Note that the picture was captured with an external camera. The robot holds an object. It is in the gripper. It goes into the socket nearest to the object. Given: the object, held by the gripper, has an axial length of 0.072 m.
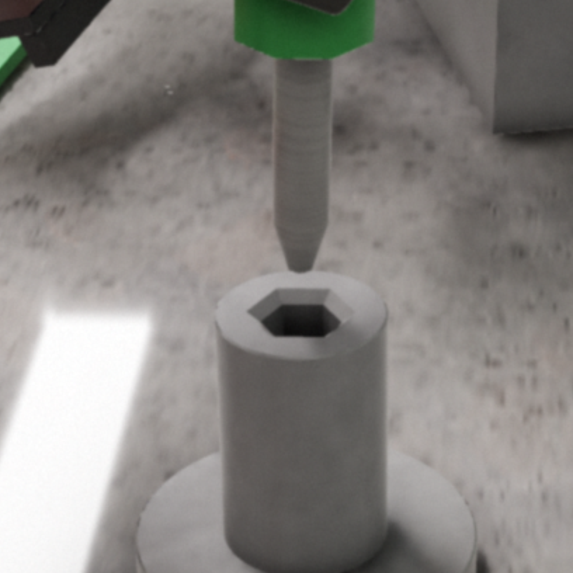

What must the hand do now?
It's lined up and straight, so slide it straight in.
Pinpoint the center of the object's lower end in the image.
(300, 268)
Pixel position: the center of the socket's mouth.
(300, 312)
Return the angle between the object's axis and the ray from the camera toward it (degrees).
59
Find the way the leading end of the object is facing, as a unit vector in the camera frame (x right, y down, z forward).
[0.01, 0.82, 0.58]
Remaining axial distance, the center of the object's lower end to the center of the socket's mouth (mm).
5.9 mm
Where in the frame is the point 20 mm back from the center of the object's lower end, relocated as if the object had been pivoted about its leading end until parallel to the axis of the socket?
(297, 122)
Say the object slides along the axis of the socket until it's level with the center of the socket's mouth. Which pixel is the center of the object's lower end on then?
(300, 309)
